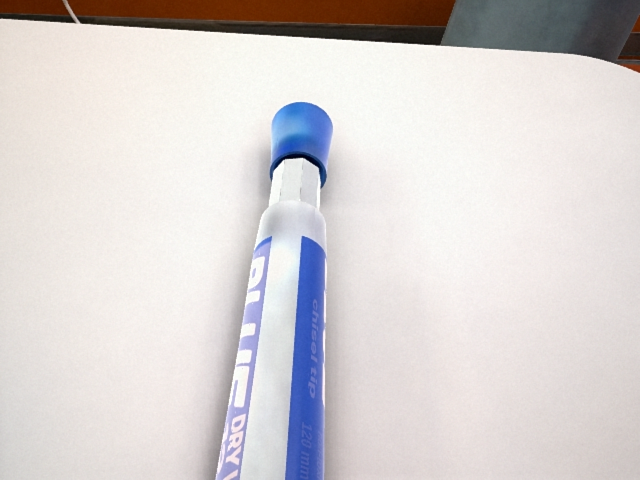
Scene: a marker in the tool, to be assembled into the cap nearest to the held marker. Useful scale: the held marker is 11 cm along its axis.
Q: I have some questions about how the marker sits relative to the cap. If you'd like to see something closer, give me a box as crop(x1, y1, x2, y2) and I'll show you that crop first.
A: crop(200, 100, 420, 320)
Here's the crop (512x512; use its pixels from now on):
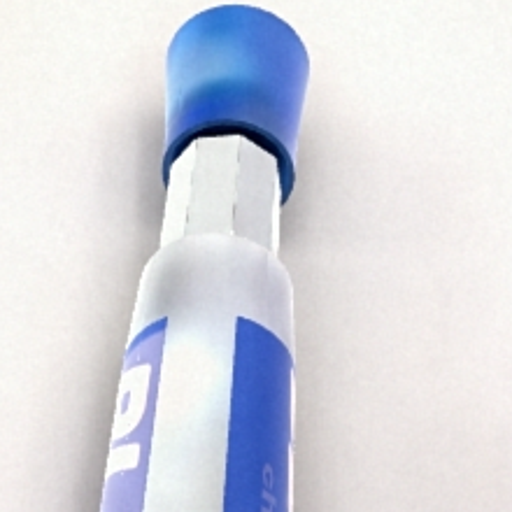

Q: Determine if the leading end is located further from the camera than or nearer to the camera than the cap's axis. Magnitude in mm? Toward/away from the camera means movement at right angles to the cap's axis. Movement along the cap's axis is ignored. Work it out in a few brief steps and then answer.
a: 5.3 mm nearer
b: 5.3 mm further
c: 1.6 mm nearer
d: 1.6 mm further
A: Leading end at (226, 179), cap at (228, 175)
Gap along the axis ≈ 2.9 mm
Pushed straight in, it lands at (227, 164)
Its miss has a component of 10.7 px nearer to the camera
Scale that way ≈ 6.85 px/mm
Offset = 10.7 / 6.85 = 1.6 mm
Answer: c
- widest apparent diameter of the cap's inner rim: 120 px
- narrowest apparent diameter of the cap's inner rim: 95 px
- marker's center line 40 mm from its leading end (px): (202, 445)
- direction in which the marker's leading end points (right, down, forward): [0.03, -0.70, 0.71]
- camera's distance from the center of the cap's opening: 15.0 cm
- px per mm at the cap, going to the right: 8.5
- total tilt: 1°
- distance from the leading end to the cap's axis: 1.6 mm
